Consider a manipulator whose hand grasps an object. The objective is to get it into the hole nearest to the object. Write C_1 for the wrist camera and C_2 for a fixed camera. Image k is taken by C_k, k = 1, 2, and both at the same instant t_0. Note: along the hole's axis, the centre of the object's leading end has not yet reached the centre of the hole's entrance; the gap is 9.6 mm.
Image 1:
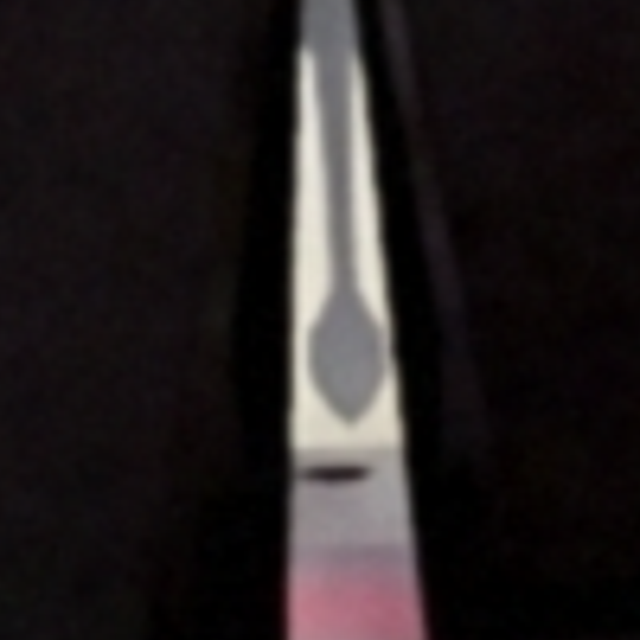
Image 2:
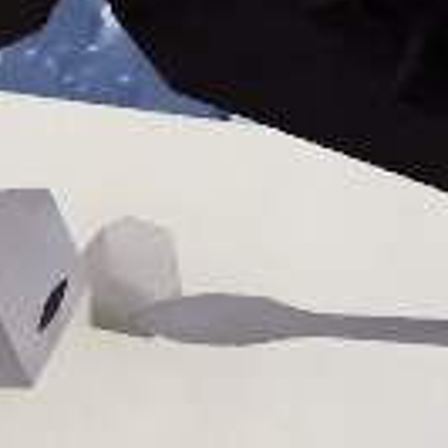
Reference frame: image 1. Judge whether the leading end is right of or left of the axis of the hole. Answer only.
right
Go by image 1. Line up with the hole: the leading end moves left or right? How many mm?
left, 2.0 mm
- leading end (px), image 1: (351, 427)
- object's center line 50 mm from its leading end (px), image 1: (331, 36)
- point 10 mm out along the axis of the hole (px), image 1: (329, 420)
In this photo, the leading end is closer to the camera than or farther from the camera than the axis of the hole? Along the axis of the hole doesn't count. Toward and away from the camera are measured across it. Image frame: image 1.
closer
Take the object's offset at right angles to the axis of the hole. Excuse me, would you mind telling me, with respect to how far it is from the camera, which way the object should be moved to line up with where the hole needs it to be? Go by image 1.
Farther from the camera
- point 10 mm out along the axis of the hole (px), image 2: (137, 304)
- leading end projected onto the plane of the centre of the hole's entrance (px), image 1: (355, 478)
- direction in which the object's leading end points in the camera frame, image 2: [-0.82, -0.12, 0.57]
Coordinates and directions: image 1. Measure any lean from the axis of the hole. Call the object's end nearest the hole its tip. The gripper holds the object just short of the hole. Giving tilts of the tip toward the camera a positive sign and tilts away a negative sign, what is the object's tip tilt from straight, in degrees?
+4°
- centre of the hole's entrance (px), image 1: (334, 474)
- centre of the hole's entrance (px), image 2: (52, 305)
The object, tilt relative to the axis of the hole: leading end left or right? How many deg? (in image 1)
left, 1°
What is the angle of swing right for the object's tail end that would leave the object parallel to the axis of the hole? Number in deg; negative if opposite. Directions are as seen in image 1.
-1
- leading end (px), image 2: (124, 313)
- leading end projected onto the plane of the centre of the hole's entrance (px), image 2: (43, 314)
